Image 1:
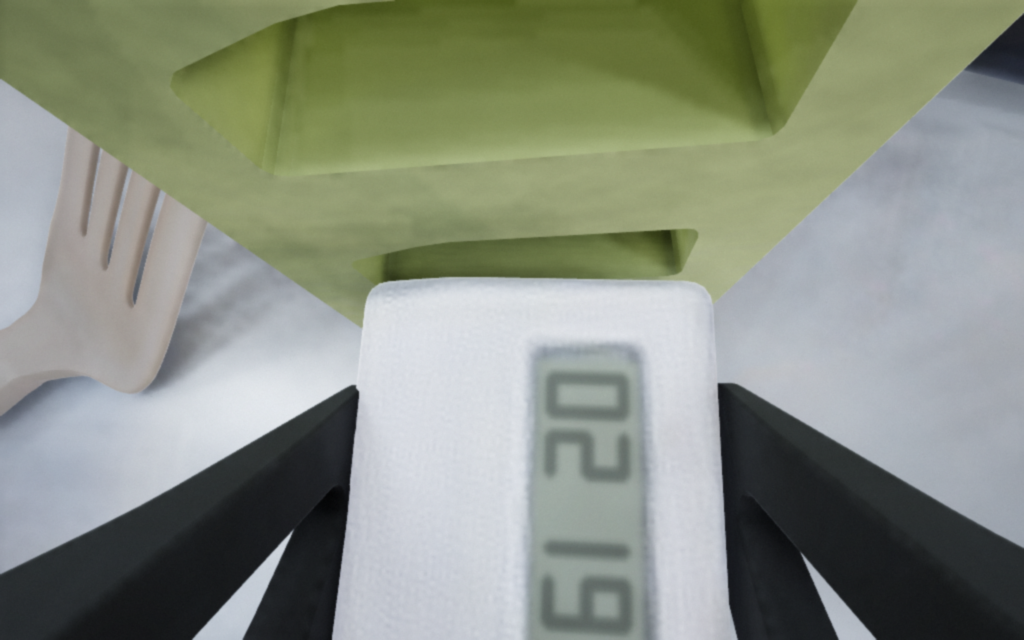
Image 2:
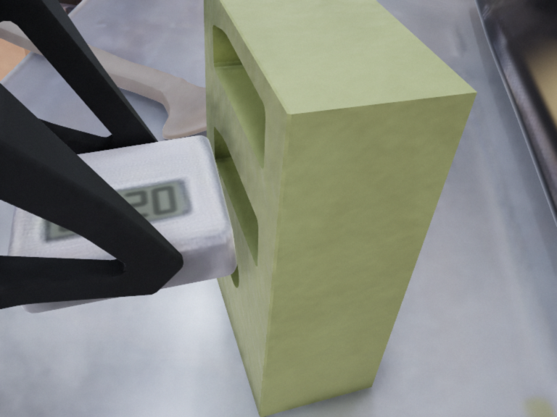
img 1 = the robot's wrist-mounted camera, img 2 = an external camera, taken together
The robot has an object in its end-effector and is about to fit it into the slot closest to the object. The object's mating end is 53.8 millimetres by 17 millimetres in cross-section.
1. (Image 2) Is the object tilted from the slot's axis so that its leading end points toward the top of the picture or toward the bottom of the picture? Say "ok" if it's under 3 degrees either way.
ok

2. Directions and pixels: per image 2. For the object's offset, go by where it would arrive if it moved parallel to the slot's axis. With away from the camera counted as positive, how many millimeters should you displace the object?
1.0 mm

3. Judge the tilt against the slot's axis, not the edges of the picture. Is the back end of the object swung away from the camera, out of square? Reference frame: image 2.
Yes

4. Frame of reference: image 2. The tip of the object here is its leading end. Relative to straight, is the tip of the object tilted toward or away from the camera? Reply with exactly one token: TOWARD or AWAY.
TOWARD

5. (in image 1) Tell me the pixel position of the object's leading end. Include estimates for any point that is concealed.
[535, 288]

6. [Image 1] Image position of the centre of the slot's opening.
[522, 263]

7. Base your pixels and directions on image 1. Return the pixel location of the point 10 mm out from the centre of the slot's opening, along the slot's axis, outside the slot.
[525, 321]

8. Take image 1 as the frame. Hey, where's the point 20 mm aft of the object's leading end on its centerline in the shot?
[532, 414]

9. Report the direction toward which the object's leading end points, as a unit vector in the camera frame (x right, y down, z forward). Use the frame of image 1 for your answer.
[0.04, -0.98, 0.20]

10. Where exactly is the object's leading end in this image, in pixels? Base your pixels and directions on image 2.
[221, 193]

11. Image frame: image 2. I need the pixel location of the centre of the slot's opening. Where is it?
[233, 186]

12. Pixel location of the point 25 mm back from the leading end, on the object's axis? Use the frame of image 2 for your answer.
[140, 207]

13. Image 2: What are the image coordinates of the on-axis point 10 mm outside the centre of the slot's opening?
[202, 190]

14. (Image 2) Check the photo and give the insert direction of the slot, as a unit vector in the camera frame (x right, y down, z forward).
[0.95, -0.16, 0.27]

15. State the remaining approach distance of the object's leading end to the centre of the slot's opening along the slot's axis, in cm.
0.43 cm

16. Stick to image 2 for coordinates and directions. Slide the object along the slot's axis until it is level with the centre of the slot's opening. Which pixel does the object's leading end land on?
[235, 191]

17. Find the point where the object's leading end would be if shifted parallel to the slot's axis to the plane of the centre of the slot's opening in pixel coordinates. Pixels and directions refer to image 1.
[534, 264]

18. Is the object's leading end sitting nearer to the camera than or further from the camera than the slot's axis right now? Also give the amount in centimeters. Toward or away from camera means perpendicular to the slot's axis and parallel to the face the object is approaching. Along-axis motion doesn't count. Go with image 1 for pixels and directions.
0.05 cm further

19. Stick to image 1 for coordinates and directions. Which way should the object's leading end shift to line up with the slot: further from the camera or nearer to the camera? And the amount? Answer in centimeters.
0.05 cm nearer

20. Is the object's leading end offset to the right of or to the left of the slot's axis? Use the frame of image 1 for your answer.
Right

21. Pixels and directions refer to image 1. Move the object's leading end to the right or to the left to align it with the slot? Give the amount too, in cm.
0.19 cm left

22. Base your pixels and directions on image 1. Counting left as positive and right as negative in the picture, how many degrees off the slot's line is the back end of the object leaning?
4°
